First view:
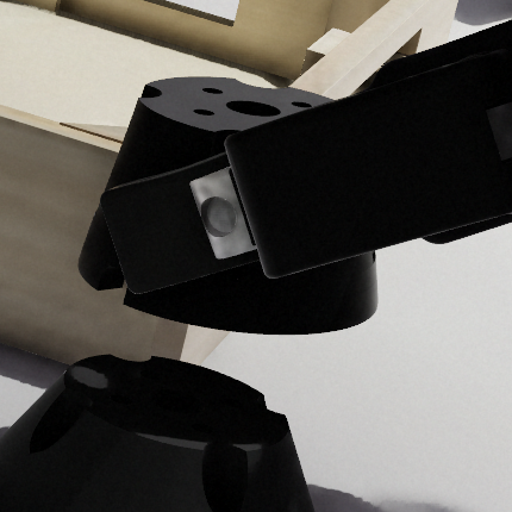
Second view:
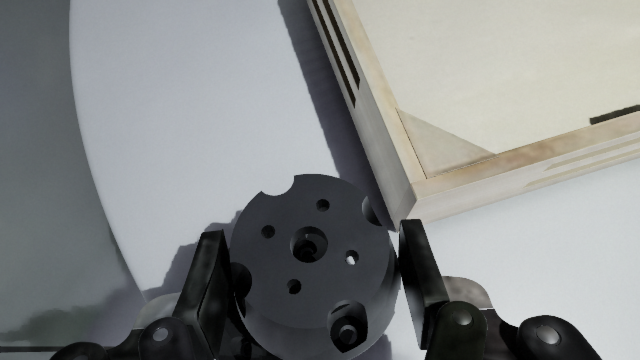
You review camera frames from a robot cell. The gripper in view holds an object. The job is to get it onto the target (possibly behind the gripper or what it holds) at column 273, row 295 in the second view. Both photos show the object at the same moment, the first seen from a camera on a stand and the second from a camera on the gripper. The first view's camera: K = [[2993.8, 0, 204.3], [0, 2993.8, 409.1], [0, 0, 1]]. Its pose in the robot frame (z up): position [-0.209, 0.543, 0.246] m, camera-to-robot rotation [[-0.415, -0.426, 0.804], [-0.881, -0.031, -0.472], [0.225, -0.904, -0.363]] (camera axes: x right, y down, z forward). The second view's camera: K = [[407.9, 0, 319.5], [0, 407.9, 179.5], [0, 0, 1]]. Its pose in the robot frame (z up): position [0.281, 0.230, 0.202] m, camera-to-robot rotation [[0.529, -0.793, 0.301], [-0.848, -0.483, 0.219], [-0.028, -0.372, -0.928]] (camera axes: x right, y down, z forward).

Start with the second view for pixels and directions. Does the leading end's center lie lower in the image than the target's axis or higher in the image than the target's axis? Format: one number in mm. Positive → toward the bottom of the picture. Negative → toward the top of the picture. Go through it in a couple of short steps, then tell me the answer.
Leading end at (316, 275), target at (273, 295)
Gap along the axis ≈ 20.8 mm
Pushed straight on, it lands at (318, 283)
Its miss has a component of 12.5 px toward the top of the picture
Scale that way ≈ 2.43 px/mm
Offset = 12.5 / 2.43 = 5.1 mm
Answer: -5.1

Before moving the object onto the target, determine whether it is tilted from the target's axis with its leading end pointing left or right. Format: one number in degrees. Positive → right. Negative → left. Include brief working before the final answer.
Leading end at (316, 275)
30 mm back along its center line: (310, 251)
If it were straight, that would be at (313, 260)
The difference has a component of 2.6 px left
At about 3.22 px/mm, that's 2.6 / 3.22 = 0.8 mm
Its rear end leans asin(0.8 / 30) = 2° that way, so its leading end points right
Answer: 2

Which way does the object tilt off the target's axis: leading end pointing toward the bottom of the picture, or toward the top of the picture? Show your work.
Leading end at (316, 275)
30 mm back along its center line: (310, 251)
If it were straight, that would be at (313, 260)
The difference has a component of 9.0 px toward the top of the picture
At about 3.22 px/mm, that's 9.0 / 3.22 = 2.8 mm
Its rear end leans asin(2.8 / 30) = 5° that way, so its leading end points toward the bottom of the picture
Answer: down

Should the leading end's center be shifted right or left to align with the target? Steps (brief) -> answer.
Leading end at (316, 275), target at (273, 295)
Gap along the axis ≈ 20.8 mm
Pushed straight on, it lands at (318, 283)
Its miss has a component of 45.1 px right
Scale that way ≈ 2.36 px/mm
Offset = 45.1 / 2.36 = 19.1 mm
Answer: left
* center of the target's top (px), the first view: (176, 401)
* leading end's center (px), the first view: (228, 282)
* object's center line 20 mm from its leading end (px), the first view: (241, 190)
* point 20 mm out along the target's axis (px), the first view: (198, 311)
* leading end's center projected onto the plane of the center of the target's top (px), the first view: (205, 374)

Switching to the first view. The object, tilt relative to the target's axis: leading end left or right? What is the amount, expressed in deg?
5° right

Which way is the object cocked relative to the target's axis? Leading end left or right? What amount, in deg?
5° right
